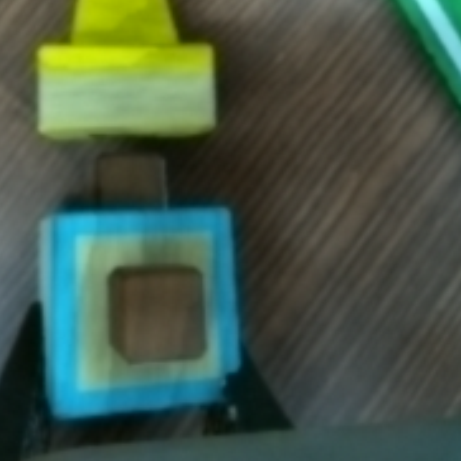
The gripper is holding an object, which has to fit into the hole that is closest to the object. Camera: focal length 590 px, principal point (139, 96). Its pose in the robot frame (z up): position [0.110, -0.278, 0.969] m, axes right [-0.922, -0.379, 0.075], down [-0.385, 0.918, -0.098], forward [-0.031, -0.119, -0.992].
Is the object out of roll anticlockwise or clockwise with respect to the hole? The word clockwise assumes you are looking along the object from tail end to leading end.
Clockwise

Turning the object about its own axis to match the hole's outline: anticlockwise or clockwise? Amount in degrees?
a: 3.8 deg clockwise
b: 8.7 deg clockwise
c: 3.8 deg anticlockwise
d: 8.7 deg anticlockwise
d

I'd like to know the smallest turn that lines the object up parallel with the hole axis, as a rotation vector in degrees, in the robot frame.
[-6, -3, 0]

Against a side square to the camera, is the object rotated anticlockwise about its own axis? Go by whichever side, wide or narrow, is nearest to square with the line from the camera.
No

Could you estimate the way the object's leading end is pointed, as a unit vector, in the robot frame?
[0.40, -0.91, -0.12]

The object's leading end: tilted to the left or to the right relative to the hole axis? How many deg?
Left, 0.5 deg

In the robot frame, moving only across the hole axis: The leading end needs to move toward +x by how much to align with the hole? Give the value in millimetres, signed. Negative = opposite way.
0.0

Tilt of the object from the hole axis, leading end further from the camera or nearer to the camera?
Further

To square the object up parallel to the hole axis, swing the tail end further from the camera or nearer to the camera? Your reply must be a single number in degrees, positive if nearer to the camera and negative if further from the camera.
-6.8

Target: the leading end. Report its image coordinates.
(124, 155)

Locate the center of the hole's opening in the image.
(123, 135)

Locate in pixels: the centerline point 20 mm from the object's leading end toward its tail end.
(127, 258)

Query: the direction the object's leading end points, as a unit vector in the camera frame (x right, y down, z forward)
[-0.03, -0.98, 0.21]

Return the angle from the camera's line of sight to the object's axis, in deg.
83.3 deg

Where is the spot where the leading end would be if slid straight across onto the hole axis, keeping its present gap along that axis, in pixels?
(124, 155)

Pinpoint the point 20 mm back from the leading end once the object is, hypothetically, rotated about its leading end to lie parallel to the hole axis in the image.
(126, 257)

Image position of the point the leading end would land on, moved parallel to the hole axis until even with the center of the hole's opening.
(124, 135)
